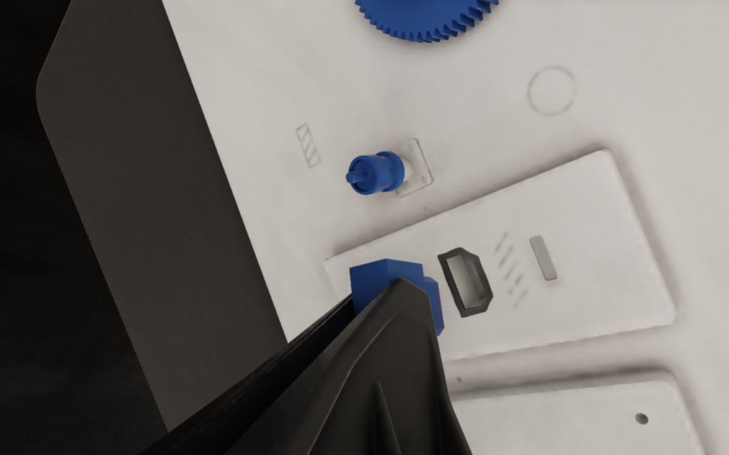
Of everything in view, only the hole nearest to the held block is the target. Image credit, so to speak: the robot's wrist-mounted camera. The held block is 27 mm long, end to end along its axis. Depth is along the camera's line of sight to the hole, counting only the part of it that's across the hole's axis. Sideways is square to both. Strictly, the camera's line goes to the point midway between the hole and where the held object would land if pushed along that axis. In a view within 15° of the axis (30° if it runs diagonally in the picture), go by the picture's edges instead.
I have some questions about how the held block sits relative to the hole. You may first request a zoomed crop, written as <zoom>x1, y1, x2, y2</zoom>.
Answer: <zoom>380, 210, 560, 390</zoom>
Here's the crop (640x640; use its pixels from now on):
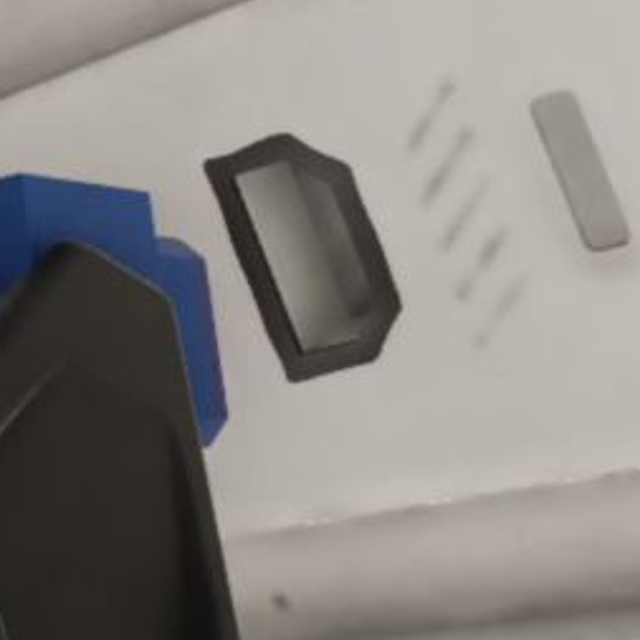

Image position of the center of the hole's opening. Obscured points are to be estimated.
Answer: x=307, y=254

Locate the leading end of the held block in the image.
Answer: x=174, y=344

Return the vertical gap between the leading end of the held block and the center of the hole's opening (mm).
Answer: 32 mm

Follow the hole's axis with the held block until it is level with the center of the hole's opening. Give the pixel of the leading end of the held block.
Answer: x=342, y=240

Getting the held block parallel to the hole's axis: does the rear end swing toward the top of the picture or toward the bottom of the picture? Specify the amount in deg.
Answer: Down, 16°

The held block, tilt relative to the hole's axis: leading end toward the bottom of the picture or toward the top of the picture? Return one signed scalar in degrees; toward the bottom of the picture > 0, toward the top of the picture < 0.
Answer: +16

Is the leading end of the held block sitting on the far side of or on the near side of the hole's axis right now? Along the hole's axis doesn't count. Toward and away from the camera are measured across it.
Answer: Near side

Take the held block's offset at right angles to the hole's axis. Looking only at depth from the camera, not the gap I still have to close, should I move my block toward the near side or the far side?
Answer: Toward the far side.
